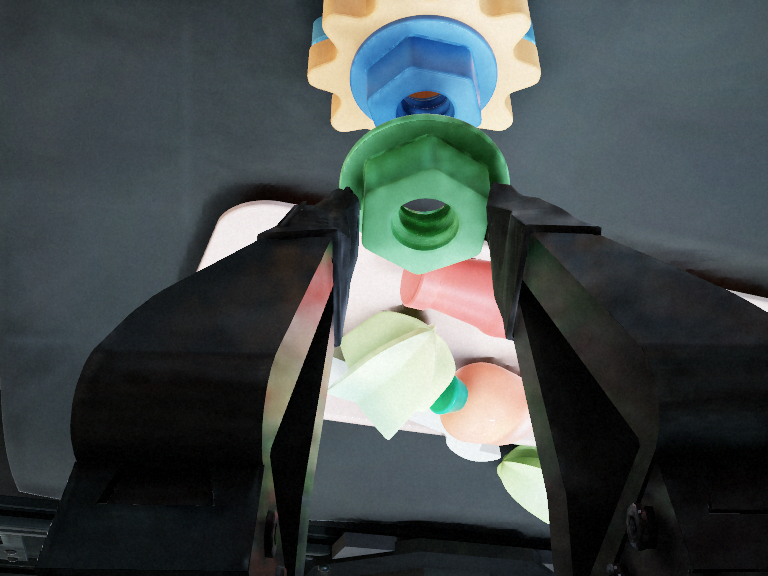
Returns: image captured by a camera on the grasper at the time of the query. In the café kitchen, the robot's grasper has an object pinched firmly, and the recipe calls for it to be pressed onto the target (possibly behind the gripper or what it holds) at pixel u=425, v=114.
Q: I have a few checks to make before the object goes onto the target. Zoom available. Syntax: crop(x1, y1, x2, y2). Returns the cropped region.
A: crop(240, 0, 540, 300)
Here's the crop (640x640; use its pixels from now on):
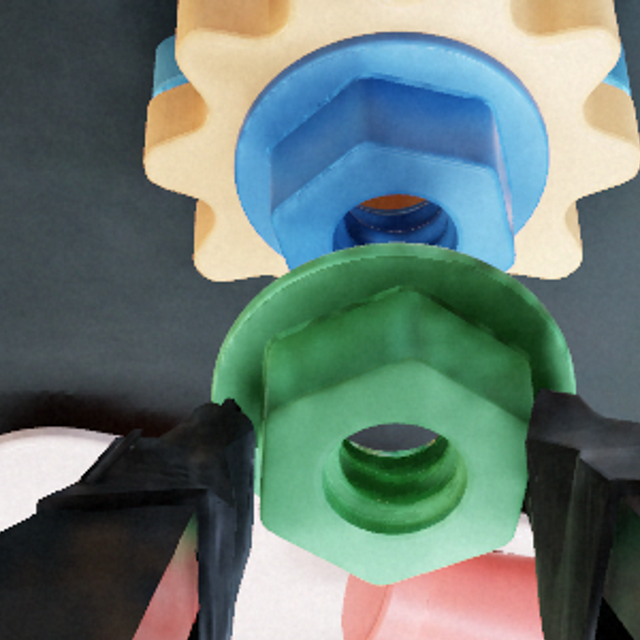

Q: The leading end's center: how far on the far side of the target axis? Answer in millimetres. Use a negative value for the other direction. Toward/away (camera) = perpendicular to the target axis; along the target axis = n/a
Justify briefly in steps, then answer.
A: Leading end at [392, 396], target at [395, 243]
Gap along the axis ≈ 23.6 mm
Pushed straight on, it lands at [385, 224]
Its miss has a component of 19.6 px closer to the camera
Scale that way ≈ 7.2 px/mm
Offset = 19.6 / 7.2 = 2.7 mm
=> -2.7

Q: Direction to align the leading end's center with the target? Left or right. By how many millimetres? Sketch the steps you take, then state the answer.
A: Leading end at [392, 396], target at [395, 243]
Gap along the axis ≈ 23.6 mm
Pushed straight on, it lands at [385, 224]
Its miss has a component of 8.4 px left
Scale that way ≈ 9.6 px/mm
Offset = 8.4 / 9.6 = 0.9 mm
=> Right, 0.9 mm

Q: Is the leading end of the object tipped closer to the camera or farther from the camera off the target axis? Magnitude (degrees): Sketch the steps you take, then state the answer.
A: Leading end at [392, 396]
10 mm back along its center line: [394, 463]
If it were straight, that would be at [395, 478]
The difference has a component of 13.6 px closer to the camera
At about 6.86 px/mm, that's 13.6 / 6.86 = 2.0 mm
Its rear end leans asin(2.0 / 10) = 12° that way, so its leading end points farther from the camera
=> Farther, 12°

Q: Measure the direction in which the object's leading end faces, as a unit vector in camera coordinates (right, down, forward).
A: [0.02, -0.71, 0.71]
